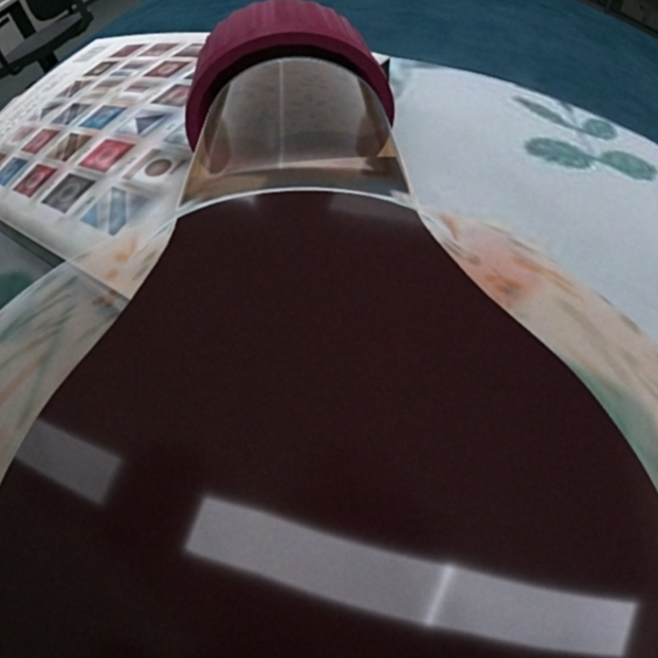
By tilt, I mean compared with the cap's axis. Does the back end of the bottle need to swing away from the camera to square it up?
Yes
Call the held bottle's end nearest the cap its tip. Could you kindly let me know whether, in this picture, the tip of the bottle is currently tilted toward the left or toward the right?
The tip is tilted toward the right.
